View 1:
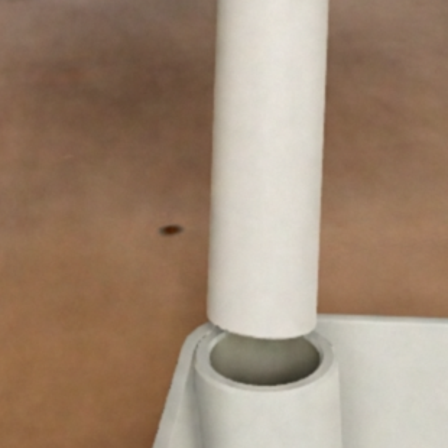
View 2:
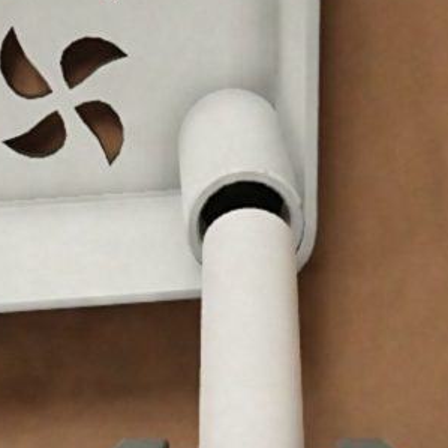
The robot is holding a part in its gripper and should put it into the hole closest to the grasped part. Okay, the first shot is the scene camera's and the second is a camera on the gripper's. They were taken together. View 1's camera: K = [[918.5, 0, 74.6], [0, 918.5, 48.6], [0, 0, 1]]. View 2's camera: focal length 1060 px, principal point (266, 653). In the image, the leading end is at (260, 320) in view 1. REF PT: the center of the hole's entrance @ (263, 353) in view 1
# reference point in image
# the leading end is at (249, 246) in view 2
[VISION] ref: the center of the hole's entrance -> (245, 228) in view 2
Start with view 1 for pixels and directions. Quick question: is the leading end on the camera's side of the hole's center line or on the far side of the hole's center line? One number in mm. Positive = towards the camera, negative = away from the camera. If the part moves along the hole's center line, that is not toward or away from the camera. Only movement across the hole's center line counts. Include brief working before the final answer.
View 1: leading end at (260, 320), hole at (263, 353)
View 2: leading end at (249, 246), hole at (245, 228)
Let g be the gap along the axis, d the offset away from view 1's camera, and s the offset to the right in view 1
s ≈ -0.1 mm
In view 1 it looks 3.5 mm out along the axis: 0.86 g + 0.51 d = 3.5
In view 2 it looks 2.2 mm out along the axis: 0.47 g + 0.88 d - 0.01 s = 2.2
Solving: g = 3.8 mm, d = 0.5 mm
So: -0.5

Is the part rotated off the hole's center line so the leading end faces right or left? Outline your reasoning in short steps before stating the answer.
Leading end at (260, 320)
20 mm back along its center line: (267, 146)
If it were straight, that would be at (249, 153)
The difference has a component of 18.7 px right
At about 9.16 px/mm, that's 18.7 / 9.16 = 2.0 mm
Its tail end leans asin(2.0 / 20) = 6° that way, so its leading end points left
So: left

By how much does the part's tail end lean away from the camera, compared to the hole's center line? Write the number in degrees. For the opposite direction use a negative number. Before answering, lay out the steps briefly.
If it were straight, the part would be seen about 61° from end-on
It's seen about 72° from end-on
Its tail end leans 72 - 61 = 11° away from the camera, so its leading end points towards the camera
So: 11

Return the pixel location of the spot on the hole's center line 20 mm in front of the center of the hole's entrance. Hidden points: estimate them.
(252, 188)

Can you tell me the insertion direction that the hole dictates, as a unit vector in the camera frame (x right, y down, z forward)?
[0.10, 0.97, 0.20]

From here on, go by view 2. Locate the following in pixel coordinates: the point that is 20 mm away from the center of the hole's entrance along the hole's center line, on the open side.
(258, 311)

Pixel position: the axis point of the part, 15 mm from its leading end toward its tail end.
(250, 329)

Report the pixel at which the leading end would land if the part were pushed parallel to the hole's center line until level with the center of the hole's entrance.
(246, 231)

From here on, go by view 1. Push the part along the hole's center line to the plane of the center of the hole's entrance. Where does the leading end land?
(262, 351)

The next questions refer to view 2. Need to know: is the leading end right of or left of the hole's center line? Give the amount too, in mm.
0.1 mm right

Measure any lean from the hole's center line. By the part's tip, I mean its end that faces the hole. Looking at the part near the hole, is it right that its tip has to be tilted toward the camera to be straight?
No

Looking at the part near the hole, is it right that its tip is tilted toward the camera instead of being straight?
Yes

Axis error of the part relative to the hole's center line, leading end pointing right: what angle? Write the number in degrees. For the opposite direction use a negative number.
6

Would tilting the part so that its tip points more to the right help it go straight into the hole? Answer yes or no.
no
